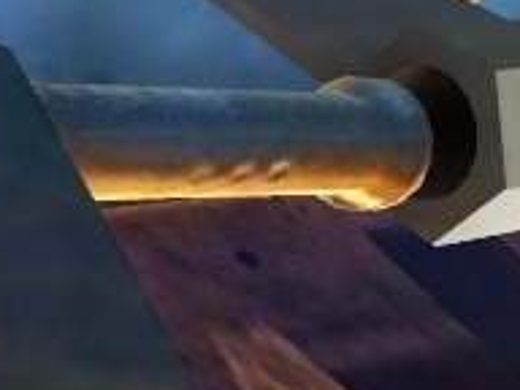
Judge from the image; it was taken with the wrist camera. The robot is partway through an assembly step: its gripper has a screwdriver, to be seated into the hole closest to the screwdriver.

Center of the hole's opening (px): [422, 132]
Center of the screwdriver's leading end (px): [378, 143]
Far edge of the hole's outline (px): [371, 138]
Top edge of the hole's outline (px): [413, 64]
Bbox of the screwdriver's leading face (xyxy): [323, 78, 437, 208]
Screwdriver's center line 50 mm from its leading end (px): [102, 141]
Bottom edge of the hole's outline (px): [430, 201]
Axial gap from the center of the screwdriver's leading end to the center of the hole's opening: 2.3 mm
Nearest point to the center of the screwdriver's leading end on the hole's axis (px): [409, 133]

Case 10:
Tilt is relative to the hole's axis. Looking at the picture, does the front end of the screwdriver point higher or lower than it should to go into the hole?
lower

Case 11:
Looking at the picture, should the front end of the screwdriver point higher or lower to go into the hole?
higher

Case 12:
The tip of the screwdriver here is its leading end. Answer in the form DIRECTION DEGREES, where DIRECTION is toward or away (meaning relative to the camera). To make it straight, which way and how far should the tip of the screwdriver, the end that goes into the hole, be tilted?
toward 14

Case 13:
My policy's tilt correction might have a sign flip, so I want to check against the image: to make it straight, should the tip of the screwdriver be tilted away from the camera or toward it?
The tip should be tilted toward the camera.

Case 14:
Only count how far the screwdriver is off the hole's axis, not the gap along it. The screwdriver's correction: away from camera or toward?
Toward the camera.

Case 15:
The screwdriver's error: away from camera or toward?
Away from the camera.
